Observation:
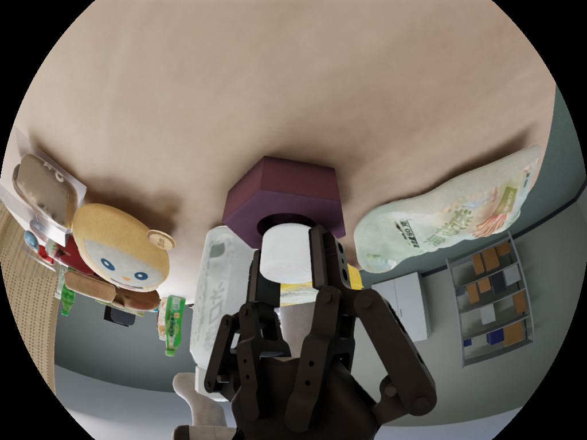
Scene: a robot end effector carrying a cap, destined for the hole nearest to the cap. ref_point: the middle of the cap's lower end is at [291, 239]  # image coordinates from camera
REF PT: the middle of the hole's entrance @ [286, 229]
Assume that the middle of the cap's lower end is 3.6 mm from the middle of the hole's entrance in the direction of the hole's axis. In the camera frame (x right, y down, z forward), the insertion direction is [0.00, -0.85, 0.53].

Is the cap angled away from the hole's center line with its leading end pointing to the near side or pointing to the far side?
Far side
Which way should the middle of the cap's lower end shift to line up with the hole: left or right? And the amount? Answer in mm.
Left, 3.1 mm
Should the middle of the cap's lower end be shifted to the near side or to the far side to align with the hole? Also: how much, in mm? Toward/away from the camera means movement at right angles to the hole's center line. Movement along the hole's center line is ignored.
Near side, 6.1 mm
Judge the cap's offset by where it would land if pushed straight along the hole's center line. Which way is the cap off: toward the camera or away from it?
Away from the camera, 6.1 mm.
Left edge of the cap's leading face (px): [263, 238]
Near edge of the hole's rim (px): [286, 212]
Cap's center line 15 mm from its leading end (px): [291, 259]
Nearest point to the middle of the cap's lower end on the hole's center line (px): [286, 234]
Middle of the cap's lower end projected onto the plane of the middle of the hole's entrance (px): [291, 234]
